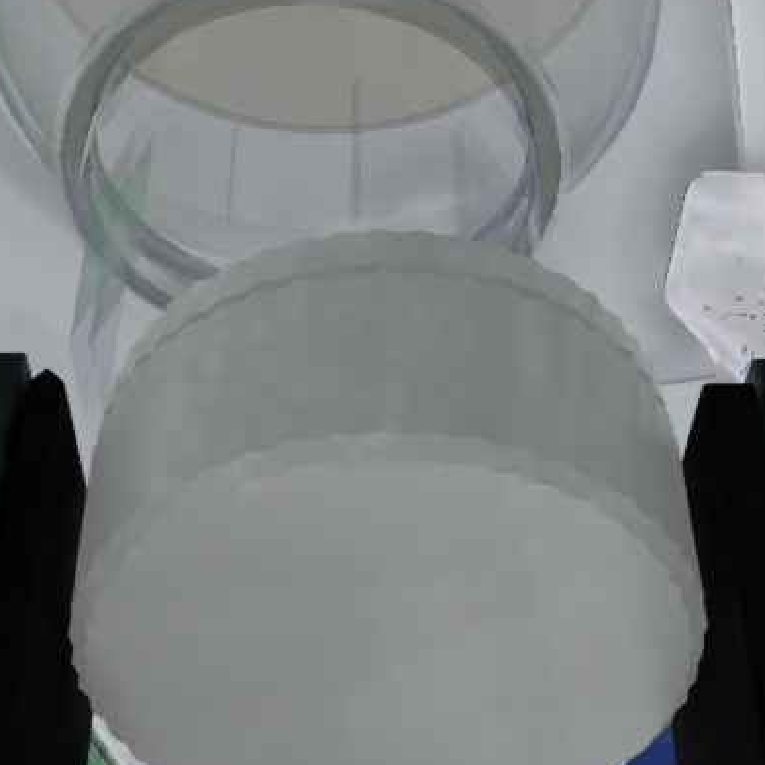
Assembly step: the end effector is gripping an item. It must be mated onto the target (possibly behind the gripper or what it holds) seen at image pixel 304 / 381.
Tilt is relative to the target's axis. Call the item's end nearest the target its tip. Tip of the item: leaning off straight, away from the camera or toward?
Away

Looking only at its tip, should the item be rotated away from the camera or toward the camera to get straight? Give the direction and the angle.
Toward the camera, 5.1°

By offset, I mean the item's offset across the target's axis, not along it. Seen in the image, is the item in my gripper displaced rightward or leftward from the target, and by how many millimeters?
Rightward, 5.7 mm
